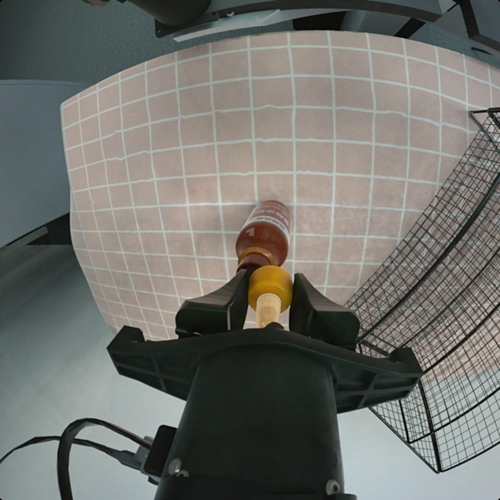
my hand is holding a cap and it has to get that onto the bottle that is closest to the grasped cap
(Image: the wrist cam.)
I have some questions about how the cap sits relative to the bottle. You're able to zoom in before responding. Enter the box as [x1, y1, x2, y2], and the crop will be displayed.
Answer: [210, 240, 330, 360]
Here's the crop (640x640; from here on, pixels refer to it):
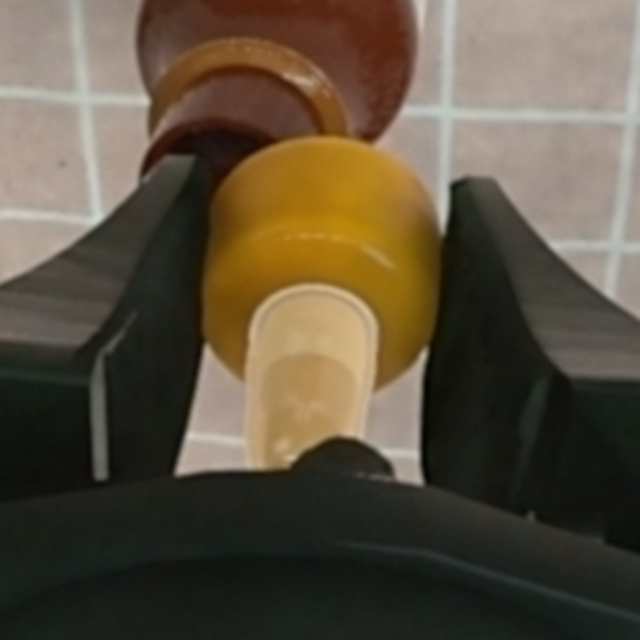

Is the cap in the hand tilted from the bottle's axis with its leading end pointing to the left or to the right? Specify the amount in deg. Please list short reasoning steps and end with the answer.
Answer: Leading end at (323, 237)
30 mm back along its center line: (314, 378)
If it were straight, that would be at (292, 375)
The difference has a component of 22.5 px to the right
At about 8.49 px/mm, that's 22.5 / 8.49 = 2.7 mm
Its rear end leans asin(2.7 / 30) = 5° that way, so its leading end points to the left
Answer: 5° left
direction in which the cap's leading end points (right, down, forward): [0.11, -0.44, 0.89]
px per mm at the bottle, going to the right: 7.1
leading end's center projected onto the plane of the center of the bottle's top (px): (328, 216)
